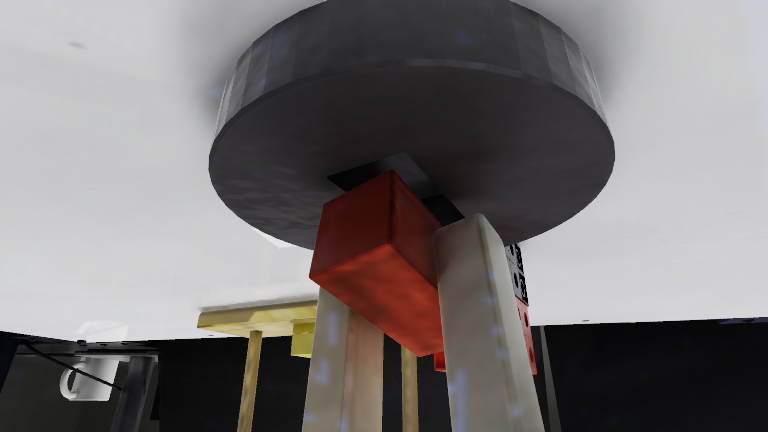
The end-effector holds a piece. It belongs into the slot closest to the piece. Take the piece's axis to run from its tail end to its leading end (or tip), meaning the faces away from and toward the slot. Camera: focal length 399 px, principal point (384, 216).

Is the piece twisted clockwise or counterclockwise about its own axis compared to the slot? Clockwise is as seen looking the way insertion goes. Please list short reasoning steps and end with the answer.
Across its leading end, its midline runs from (374, 251) to (442, 224)
Matched to the slot, that would run from (372, 249) to (443, 227)
So it's rolled about 5° counterclockwise
Answer: Counterclockwise

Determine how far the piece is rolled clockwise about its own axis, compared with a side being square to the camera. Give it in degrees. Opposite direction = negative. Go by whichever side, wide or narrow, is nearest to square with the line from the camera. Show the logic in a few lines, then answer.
Across its leading end, its midline runs from (374, 251) to (442, 224)
Square to the camera, that would run from (367, 238) to (446, 239)
So it's rolled about 32° counterclockwise
Answer: -32

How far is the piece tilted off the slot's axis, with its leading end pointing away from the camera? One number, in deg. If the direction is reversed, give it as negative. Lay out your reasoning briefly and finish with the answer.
If it were straight, the piece would be seen about 69° from end-on
It's seen about 50° from end-on
Its tail end leans 69 - 50 = 19° closer to the camera, so its leading end points farther from the camera
Answer: +19

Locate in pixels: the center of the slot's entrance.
(406, 203)

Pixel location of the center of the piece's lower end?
(406, 238)

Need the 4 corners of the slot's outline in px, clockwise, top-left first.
(324, 176), (404, 151), (471, 224), (408, 237)

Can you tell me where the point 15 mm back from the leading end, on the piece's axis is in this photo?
(406, 273)

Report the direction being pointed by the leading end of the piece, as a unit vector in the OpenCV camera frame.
[0.04, -0.73, 0.68]

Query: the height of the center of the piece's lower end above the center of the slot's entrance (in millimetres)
14.1

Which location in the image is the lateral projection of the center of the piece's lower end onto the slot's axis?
(407, 238)

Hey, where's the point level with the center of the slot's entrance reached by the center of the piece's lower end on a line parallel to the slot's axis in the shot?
(406, 203)
